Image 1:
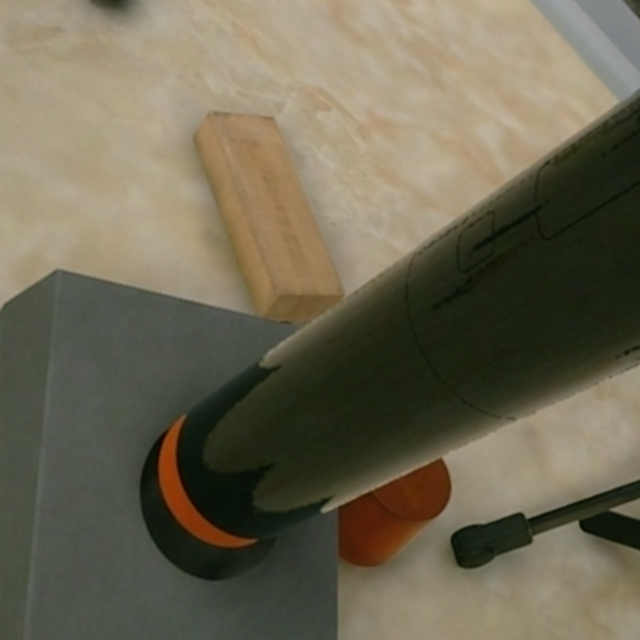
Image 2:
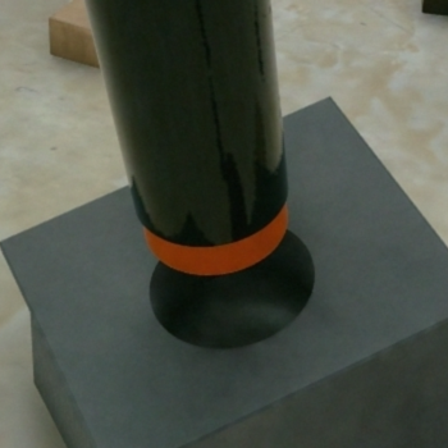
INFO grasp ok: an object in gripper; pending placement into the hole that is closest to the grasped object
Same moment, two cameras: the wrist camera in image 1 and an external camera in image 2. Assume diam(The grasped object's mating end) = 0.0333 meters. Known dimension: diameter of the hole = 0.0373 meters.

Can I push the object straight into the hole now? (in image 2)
Not yet. Tilt the object's tail end 4° left and 4° closer to the camera, pivoting on its leading end. Move the object 6 mm closer to the camera. Then guide it straight in.
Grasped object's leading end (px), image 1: (222, 476)
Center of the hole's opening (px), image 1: (214, 496)
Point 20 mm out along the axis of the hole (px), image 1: (265, 478)
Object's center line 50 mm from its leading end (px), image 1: (353, 399)
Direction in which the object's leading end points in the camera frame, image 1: [-0.64, 0.41, 0.65]
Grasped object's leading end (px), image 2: (216, 226)
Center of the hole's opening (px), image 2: (231, 280)
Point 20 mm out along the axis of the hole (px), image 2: (215, 221)
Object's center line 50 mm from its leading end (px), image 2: (185, 36)
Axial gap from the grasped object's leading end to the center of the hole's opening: 12 mm
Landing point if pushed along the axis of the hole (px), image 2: (226, 262)
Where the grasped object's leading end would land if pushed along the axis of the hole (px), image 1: (193, 487)
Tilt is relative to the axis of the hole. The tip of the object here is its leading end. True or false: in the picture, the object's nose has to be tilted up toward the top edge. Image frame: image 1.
True
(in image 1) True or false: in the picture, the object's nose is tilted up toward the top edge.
False
